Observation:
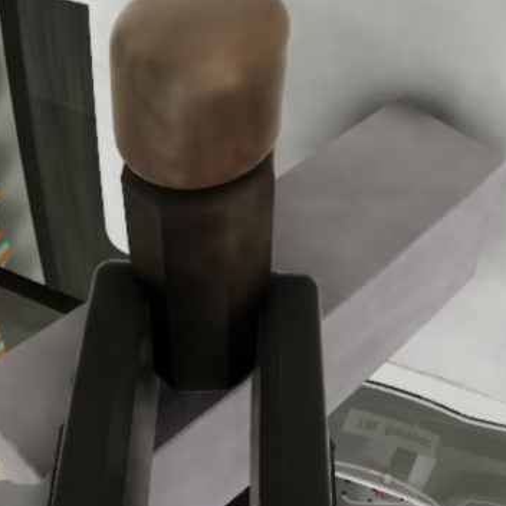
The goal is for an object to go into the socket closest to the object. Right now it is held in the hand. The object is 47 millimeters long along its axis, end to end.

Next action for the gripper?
Shift the object 10.1 mm to the left and 5.3 mm further from the camera. Then guide it straight in.
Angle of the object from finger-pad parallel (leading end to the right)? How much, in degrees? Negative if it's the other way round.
3
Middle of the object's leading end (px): (206, 350)
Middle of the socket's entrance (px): (129, 370)
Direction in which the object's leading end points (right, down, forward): [-0.06, 0.81, 0.58]
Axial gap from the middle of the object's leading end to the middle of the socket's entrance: 10.4 mm
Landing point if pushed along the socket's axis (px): (208, 396)
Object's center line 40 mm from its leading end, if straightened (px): (199, 74)
